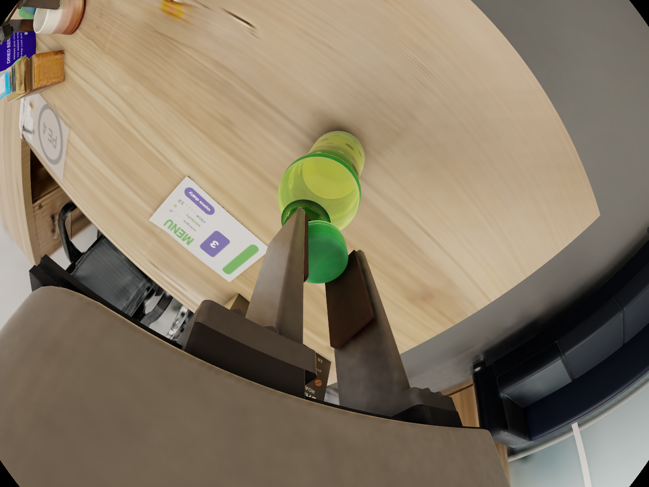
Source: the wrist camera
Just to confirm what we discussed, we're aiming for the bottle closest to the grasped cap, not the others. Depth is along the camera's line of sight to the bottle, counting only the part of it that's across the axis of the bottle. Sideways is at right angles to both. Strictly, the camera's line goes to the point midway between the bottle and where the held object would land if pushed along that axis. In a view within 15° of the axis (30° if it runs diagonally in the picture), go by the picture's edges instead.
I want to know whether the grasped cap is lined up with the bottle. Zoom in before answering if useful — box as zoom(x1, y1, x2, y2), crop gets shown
zoom(230, 140, 380, 290)
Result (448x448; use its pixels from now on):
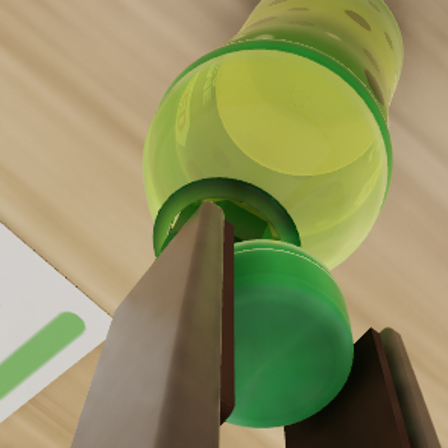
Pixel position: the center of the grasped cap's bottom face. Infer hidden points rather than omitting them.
[260, 313]
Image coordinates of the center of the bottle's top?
[210, 279]
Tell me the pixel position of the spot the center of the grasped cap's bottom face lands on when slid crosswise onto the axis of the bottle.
[189, 322]
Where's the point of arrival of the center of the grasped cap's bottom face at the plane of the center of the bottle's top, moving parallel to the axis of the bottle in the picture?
[275, 269]
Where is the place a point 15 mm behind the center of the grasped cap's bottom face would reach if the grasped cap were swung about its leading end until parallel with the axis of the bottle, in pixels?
[243, 362]
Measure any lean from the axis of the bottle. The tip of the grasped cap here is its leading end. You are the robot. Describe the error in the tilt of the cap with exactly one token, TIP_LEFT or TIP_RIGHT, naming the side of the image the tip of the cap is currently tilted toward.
TIP_LEFT
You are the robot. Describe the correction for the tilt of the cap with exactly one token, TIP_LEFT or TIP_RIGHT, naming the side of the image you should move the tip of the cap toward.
TIP_RIGHT
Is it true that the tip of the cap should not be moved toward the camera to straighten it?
No
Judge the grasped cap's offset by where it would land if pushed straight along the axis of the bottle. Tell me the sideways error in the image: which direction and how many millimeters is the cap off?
Right, 11.0 mm
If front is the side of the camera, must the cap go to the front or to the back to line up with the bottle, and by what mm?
To the back, 7.9 mm.
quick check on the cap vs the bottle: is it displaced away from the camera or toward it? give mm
toward the camera, 7.9 mm
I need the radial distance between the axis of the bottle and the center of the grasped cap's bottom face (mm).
13.6 mm
